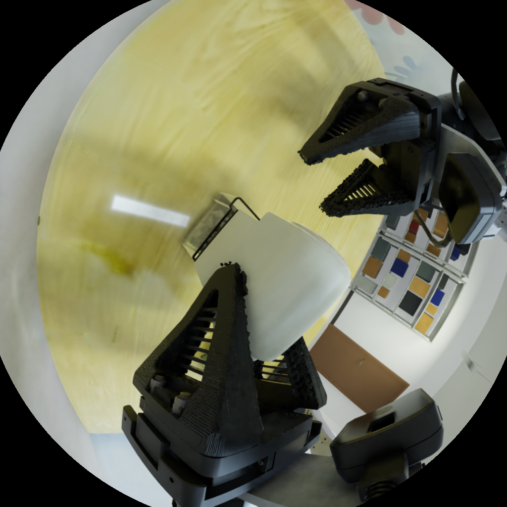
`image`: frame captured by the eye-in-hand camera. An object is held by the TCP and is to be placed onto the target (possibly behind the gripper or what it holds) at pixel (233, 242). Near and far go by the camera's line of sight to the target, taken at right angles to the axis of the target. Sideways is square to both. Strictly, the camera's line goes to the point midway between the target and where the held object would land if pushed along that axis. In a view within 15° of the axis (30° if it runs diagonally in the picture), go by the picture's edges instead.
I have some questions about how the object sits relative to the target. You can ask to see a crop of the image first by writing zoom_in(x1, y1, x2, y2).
zoom_in(160, 150, 380, 370)
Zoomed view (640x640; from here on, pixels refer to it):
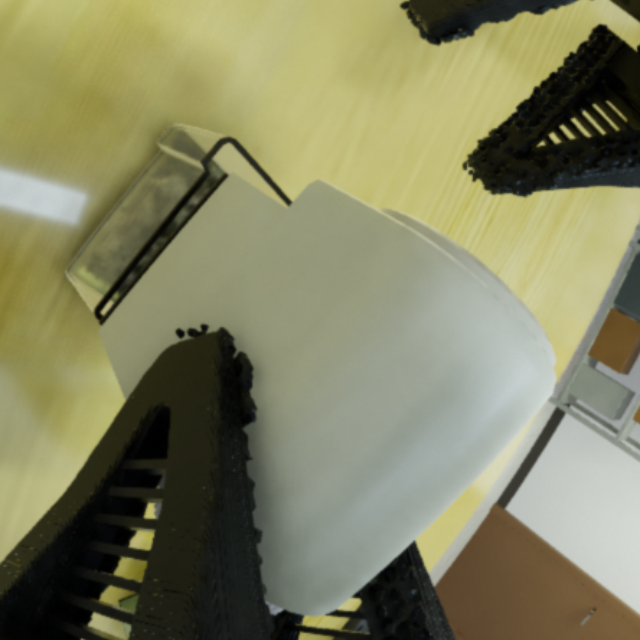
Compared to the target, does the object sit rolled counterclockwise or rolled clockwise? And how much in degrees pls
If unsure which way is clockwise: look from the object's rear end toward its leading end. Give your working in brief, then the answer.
Across its leading end, its midline runs from (166, 368) to (289, 227)
Matched to the target, that would run from (165, 367) to (290, 228)
So it's rolled about 1° counterclockwise
Final answer: counterclockwise, 1°
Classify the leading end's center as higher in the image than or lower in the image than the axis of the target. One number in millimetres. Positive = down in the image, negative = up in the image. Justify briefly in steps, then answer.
Leading end at (226, 298), target at (214, 268)
Gap along the axis ≈ 8.8 mm
Pushed straight on, it lands at (210, 284)
Its miss has a component of 15.3 px down in the image
Scale that way ≈ 3.73 px/mm
Offset = 15.3 / 3.73 = 4.1 mm
Final answer: 4.1
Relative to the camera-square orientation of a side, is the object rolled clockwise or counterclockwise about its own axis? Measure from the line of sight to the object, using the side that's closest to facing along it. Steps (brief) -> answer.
Across its leading end, its midline runs from (166, 368) to (289, 227)
Square to the camera, that would run from (155, 359) to (298, 238)
So it's rolled about 10° counterclockwise
Final answer: counterclockwise
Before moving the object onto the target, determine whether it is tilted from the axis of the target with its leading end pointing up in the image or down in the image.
up
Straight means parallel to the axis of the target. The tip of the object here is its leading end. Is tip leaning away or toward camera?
away
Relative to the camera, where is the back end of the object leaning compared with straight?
Toward the camera
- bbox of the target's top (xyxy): [82, 130, 322, 382]
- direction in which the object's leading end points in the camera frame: [-0.45, -0.45, 0.77]
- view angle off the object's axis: 36°
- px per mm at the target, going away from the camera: 2.9
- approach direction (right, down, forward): [-0.57, -0.43, 0.70]
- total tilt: 8°
